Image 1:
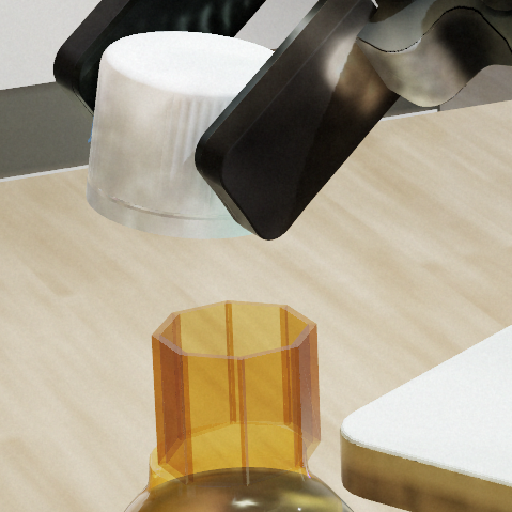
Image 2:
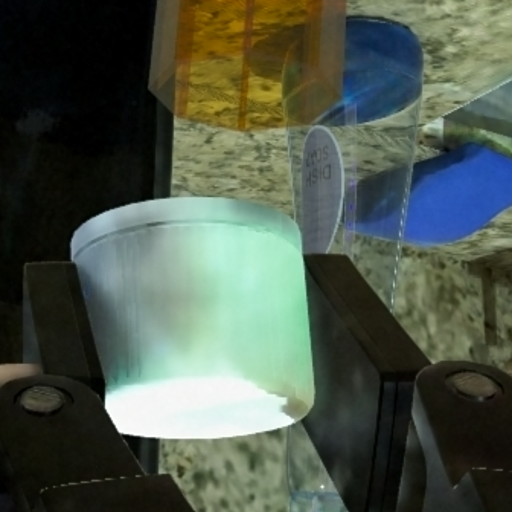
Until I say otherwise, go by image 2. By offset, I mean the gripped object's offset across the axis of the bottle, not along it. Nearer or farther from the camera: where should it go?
nearer

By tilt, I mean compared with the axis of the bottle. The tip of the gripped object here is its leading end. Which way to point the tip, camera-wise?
Toward the camera.

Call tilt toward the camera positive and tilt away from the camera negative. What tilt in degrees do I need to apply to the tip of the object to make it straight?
+4°

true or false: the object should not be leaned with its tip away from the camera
true

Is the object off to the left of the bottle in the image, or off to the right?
It's off to the left.

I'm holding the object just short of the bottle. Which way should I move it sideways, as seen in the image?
Right.

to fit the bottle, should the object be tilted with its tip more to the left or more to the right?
right

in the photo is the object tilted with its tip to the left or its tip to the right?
left
